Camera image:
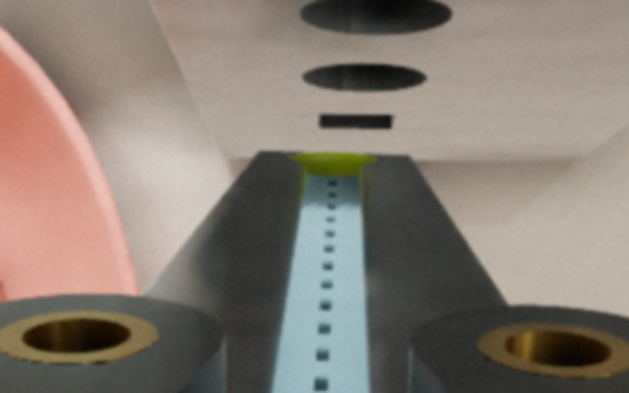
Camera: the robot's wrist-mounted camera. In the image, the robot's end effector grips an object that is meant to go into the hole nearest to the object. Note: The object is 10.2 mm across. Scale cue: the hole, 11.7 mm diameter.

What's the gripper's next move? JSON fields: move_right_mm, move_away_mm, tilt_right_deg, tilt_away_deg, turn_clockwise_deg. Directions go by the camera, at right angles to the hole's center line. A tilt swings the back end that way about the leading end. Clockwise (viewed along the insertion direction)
{"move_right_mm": 2.9, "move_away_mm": 3.6, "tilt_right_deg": 0, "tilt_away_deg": 1, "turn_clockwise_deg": 0}
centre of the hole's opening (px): [364, 78]
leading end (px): [332, 160]
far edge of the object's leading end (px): [332, 169]
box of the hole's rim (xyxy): [301, 63, 426, 91]
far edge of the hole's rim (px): [363, 91]
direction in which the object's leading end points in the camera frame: [0.01, -1.00, 0.00]
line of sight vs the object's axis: 80.0°
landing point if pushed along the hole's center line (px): [333, 69]
